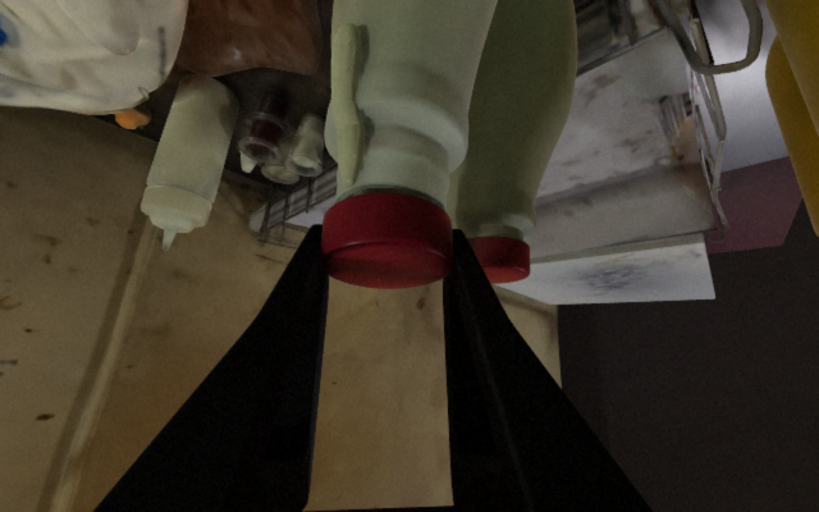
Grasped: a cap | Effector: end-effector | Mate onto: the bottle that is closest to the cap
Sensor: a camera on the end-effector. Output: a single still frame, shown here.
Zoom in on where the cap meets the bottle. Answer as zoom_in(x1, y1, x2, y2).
zoom_in(280, 80, 490, 290)
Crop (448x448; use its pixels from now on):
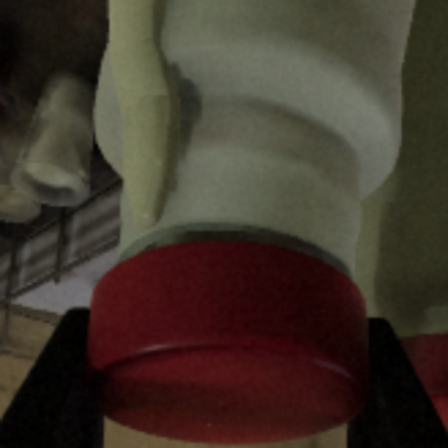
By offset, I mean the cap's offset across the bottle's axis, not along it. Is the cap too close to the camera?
No.
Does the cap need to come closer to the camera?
Yes.
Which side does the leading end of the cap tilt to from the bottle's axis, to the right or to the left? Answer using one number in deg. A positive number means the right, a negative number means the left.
-3
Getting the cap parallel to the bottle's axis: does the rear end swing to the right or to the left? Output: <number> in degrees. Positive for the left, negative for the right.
3
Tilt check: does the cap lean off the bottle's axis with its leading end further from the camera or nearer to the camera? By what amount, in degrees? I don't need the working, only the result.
further, 7°
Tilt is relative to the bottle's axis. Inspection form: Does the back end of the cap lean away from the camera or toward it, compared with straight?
The back end leans 7° toward the camera.
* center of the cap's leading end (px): (230, 316)
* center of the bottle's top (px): (231, 281)
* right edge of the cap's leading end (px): (363, 323)
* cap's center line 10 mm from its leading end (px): (228, 381)
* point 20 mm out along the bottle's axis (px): (219, 419)
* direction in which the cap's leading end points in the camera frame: [0.00, -0.92, 0.39]
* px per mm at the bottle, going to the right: 7.1
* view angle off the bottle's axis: 66°
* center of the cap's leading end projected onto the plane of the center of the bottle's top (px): (233, 287)
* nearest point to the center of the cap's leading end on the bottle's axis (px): (229, 312)
